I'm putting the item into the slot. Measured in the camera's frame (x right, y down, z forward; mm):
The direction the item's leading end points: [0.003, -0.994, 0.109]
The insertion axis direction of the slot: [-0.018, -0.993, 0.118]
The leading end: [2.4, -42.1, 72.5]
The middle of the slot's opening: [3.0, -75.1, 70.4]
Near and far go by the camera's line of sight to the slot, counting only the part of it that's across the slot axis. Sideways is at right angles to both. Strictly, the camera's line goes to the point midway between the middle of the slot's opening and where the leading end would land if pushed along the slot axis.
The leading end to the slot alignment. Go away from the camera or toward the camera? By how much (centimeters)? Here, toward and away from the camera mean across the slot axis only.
toward, 0.6 cm
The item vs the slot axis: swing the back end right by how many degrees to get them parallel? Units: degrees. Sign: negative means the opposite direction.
+1
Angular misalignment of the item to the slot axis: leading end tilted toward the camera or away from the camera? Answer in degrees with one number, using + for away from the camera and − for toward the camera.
0
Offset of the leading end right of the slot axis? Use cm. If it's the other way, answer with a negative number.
-0.2
